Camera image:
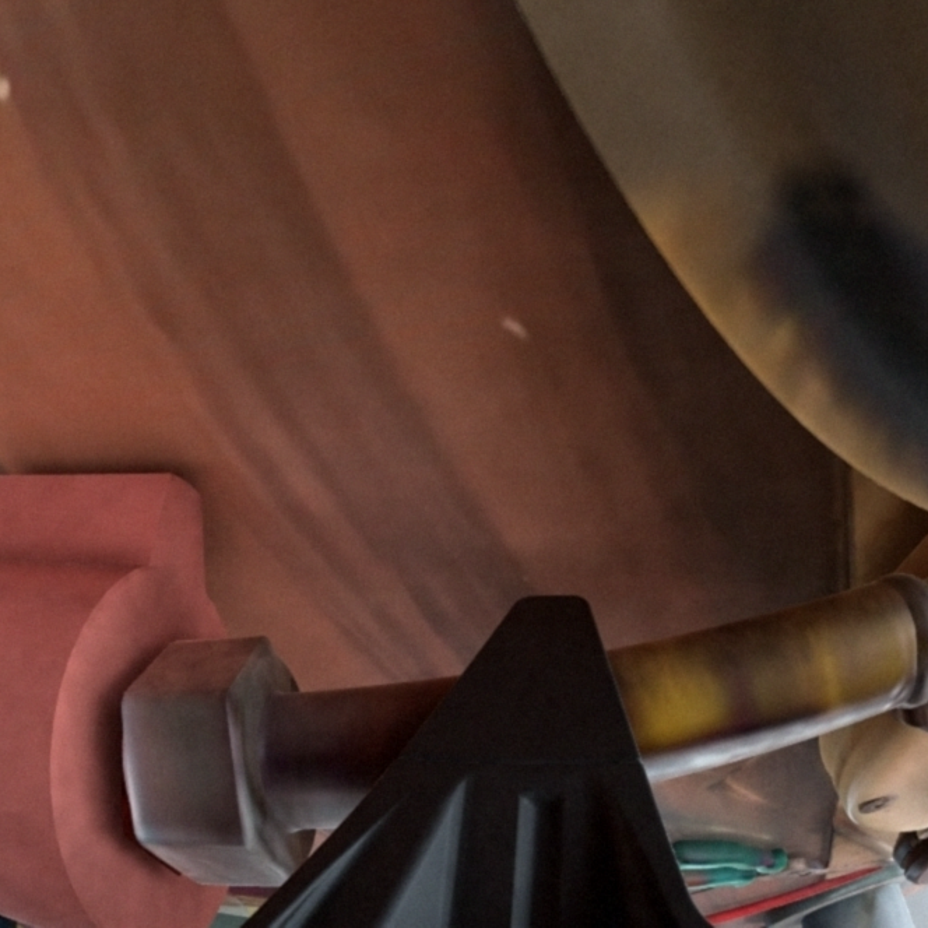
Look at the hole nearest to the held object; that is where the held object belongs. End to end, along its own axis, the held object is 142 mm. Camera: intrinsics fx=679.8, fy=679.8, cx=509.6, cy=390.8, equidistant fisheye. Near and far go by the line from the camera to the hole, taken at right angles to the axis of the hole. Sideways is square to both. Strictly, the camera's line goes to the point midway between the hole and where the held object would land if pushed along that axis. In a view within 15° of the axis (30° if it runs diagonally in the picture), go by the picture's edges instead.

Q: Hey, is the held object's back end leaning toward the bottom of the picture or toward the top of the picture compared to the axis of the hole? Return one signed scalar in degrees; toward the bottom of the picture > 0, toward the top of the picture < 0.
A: -6
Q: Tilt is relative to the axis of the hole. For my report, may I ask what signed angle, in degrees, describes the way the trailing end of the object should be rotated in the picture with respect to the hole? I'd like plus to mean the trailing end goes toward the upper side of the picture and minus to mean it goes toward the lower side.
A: -6°
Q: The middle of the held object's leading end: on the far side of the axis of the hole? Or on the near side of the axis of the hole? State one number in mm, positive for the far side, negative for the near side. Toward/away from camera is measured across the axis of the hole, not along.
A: -11
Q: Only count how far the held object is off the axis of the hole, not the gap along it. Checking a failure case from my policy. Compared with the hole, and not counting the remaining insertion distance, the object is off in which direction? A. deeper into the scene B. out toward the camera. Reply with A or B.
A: B
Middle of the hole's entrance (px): (175, 764)
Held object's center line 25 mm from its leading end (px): (315, 759)
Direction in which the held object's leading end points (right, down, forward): [-0.99, 0.15, -0.07]
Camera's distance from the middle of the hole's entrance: 13.7 cm
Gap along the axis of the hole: 6 mm
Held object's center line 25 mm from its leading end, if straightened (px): (317, 775)
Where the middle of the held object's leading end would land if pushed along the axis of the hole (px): (145, 759)
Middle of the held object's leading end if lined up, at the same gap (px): (205, 768)
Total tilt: 6 degrees
